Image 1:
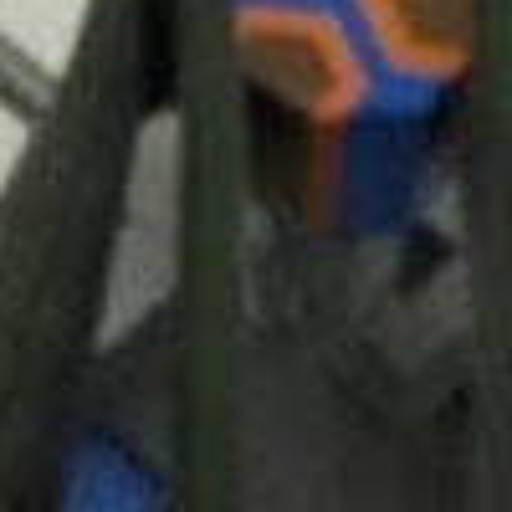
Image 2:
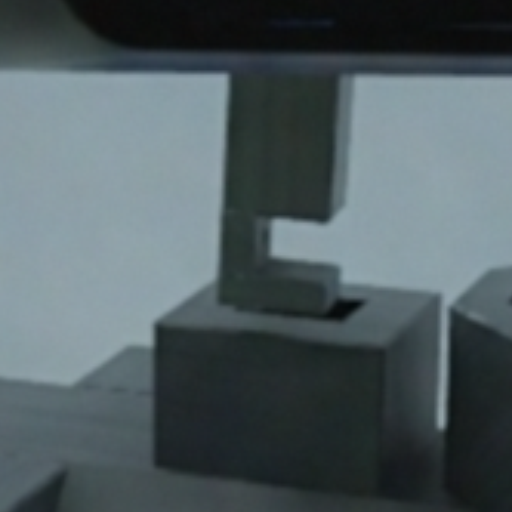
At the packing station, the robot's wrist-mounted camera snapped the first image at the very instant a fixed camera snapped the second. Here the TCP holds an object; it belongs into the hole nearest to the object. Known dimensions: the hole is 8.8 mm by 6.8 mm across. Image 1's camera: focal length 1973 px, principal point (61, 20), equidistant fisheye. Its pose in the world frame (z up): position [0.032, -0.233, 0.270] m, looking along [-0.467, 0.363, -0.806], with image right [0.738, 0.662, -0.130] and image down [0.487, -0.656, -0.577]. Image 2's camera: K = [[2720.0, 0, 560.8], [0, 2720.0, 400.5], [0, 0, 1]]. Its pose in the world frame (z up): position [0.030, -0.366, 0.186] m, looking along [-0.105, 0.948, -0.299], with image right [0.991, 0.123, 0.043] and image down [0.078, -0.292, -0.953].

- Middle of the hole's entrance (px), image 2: (301, 305)
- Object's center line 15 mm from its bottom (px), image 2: (290, 98)
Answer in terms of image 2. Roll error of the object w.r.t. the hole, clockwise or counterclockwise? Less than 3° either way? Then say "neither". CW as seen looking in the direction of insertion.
Counterclockwise
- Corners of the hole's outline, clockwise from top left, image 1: (328, 238), (385, 185), (464, 249), (407, 304)
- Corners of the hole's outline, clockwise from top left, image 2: (231, 311), (261, 289), (369, 300), (343, 323)
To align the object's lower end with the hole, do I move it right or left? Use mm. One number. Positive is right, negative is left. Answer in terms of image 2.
1.7
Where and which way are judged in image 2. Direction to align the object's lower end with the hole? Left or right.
Right
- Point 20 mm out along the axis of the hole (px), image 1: (399, 109)
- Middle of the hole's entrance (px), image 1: (396, 243)
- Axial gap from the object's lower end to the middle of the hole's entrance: 2.7 mm
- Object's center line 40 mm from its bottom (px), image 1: (348, 17)
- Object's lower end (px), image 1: (329, 308)
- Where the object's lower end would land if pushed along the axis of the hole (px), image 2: (277, 337)
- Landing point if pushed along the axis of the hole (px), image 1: (330, 324)
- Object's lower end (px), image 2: (278, 301)
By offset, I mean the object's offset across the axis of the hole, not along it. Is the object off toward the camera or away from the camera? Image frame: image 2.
toward the camera
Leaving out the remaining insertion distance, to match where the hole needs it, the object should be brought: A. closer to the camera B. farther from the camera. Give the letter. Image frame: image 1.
B
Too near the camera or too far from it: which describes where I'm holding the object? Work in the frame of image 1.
Too near the camera.
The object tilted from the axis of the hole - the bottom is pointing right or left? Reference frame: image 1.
Left
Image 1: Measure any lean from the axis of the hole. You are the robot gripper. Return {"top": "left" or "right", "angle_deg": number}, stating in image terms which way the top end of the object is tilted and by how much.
{"top": "right", "angle_deg": 3}
